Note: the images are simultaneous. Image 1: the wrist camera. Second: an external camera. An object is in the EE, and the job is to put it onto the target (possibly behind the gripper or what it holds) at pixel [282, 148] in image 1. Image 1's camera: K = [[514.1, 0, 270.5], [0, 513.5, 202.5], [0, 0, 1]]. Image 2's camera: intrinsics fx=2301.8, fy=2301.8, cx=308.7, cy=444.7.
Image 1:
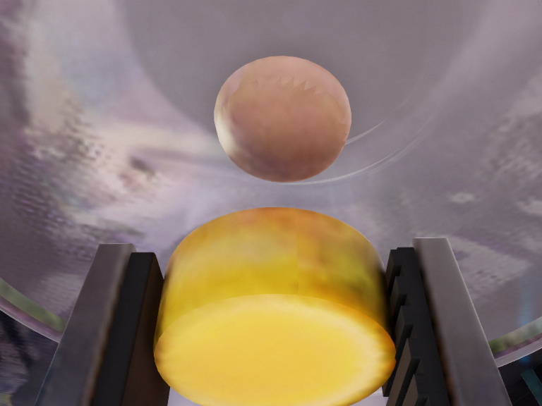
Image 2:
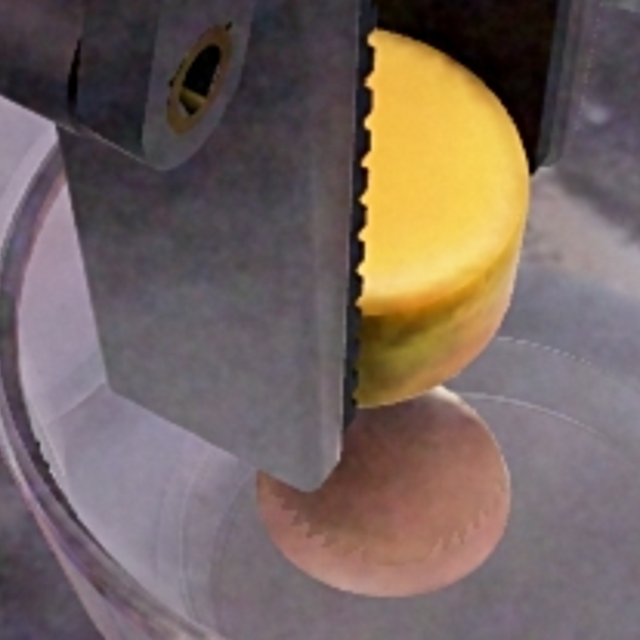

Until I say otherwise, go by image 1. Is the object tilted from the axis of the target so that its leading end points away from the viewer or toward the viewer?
Away

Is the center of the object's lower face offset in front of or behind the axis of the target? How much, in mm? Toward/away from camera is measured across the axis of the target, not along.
Behind, 5.7 mm

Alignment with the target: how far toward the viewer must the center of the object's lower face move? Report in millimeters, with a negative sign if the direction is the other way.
5.7

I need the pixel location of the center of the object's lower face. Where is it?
(274, 280)

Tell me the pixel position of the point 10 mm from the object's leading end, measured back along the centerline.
(272, 339)

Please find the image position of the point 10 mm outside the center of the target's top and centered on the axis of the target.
(281, 191)

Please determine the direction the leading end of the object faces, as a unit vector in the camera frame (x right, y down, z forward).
[0.03, -0.68, 0.74]

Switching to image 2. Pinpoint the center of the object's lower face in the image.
(338, 262)

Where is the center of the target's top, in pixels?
(383, 445)

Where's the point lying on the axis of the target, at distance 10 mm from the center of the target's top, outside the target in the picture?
(386, 381)

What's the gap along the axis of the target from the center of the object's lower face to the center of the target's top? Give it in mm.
22.7 mm

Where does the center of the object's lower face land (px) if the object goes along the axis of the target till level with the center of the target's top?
(337, 415)

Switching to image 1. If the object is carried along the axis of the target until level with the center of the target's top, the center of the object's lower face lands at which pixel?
(279, 172)

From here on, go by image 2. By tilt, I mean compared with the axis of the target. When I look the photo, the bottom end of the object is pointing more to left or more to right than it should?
left

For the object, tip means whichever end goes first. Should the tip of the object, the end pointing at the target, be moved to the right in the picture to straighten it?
Yes
